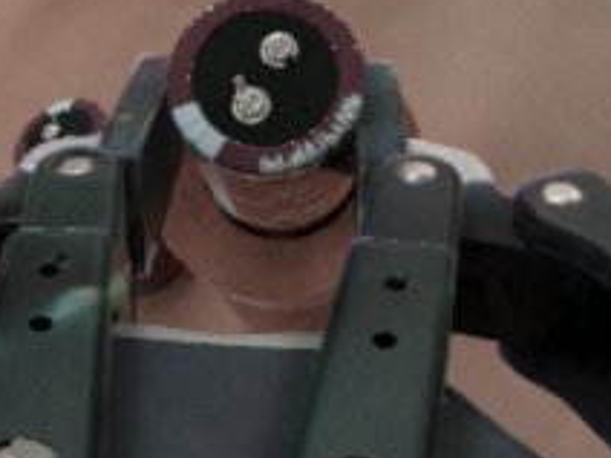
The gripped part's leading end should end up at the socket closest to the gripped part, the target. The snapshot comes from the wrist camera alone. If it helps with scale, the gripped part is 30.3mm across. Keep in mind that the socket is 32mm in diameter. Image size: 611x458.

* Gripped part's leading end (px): [280, 156]
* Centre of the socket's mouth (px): [281, 161]
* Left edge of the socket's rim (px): [202, 161]
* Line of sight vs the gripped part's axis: 16°
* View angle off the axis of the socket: 12°
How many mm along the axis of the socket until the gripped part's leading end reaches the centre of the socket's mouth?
Hard to tell when looking along the axis: probably 0 to 19 mm. A side view would help.
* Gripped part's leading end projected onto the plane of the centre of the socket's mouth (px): [281, 161]
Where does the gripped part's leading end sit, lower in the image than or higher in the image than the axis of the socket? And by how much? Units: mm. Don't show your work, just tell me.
0.1 mm higher
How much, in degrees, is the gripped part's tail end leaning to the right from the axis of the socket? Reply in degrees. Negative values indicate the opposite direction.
-1
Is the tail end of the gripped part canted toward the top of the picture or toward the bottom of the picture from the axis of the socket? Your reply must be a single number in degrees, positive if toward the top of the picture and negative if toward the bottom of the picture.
3
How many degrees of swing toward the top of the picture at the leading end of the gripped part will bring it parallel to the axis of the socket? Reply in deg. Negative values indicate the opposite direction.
3
